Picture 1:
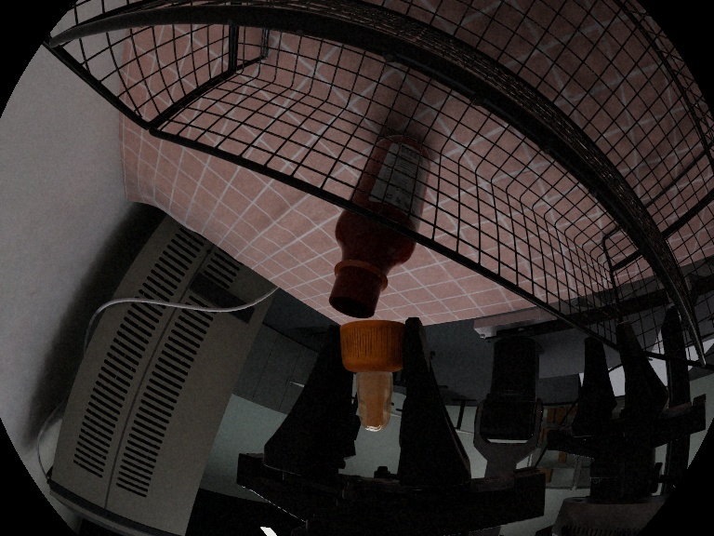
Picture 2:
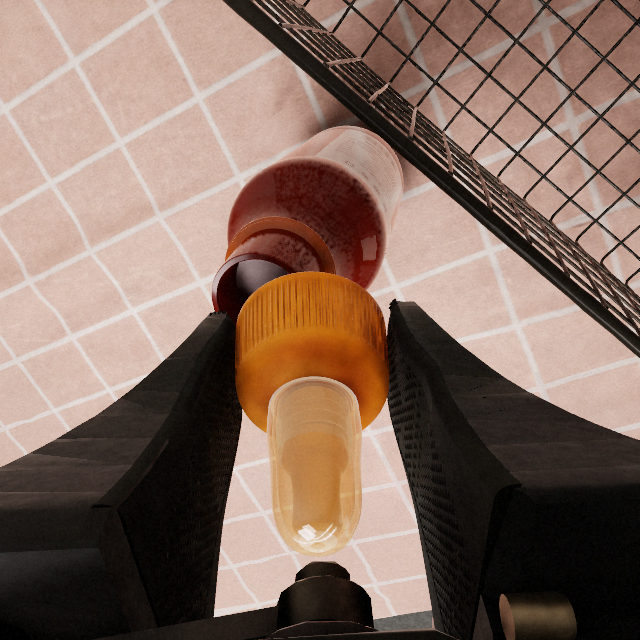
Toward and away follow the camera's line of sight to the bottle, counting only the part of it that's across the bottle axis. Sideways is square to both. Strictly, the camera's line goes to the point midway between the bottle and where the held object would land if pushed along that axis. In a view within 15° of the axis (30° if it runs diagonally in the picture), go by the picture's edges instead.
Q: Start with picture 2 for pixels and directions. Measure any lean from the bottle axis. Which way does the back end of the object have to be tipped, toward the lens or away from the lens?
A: Toward the lens
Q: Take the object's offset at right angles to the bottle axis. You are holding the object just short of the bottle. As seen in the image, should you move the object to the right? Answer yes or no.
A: No
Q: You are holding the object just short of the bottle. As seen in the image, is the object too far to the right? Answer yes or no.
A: Yes
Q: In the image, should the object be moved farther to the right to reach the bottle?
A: No
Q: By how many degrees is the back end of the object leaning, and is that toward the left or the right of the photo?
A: 17°, toward the right.
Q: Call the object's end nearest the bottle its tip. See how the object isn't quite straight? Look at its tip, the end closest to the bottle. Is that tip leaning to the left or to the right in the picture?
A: Left
